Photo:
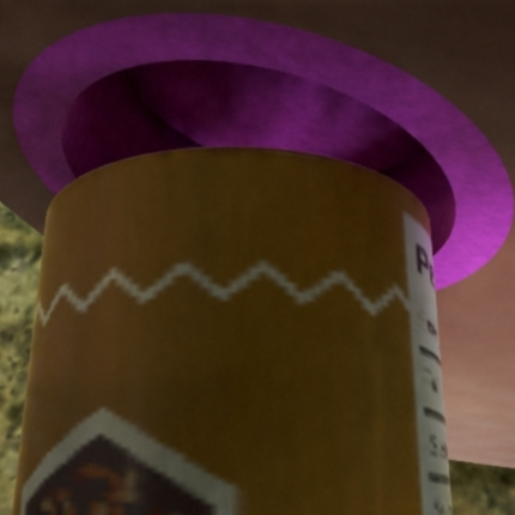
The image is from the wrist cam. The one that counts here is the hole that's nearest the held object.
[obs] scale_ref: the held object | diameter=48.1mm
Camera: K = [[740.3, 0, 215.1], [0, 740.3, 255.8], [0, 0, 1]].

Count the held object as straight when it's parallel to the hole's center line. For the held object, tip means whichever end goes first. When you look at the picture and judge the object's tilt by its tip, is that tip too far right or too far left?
The tip is too far left.
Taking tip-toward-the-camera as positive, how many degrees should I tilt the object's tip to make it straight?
-4 degrees
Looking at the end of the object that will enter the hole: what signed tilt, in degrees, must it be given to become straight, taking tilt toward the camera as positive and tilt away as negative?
-4°
